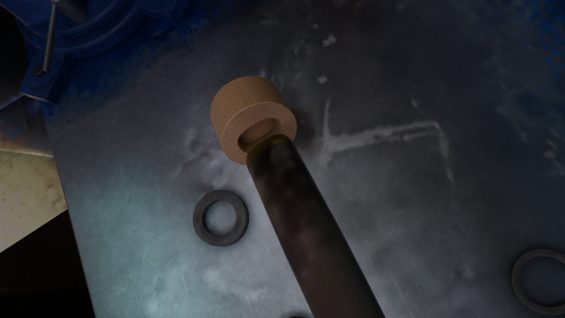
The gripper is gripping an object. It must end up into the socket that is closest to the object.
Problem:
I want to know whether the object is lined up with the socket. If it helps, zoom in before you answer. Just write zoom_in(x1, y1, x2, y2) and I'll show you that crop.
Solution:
zoom_in(150, 38, 430, 318)
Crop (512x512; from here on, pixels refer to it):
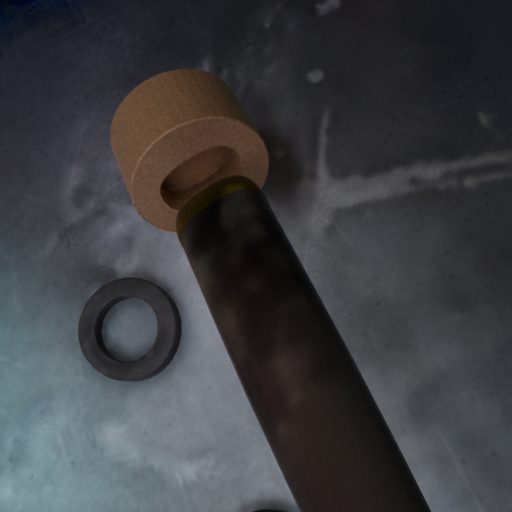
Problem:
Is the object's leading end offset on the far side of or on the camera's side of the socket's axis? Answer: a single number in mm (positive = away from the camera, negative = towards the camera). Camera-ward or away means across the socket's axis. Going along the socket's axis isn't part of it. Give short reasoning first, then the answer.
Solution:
Leading end at (215, 205), socket at (201, 178)
Gap along the axis ≈ 31.0 mm
Pushed straight in, it lands at (188, 149)
Its miss has a component of 32.0 px towards the camera
Scale that way ≈ 2.13 px/mm
Offset = 32.0 / 2.13 = 15.0 mm
=> -15.0
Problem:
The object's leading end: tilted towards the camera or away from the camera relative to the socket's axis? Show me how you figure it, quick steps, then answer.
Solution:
If it were straight, the object would be seen about 44° from end-on
It's seen about 39° from end-on
Its back end leans 44 - 39 = 5° towards the camera, so its leading end points away from the camera
=> away
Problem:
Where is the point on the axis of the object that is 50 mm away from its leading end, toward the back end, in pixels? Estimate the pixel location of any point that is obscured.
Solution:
(267, 308)
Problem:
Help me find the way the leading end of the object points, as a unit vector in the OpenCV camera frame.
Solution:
[-0.31, -0.58, 0.76]
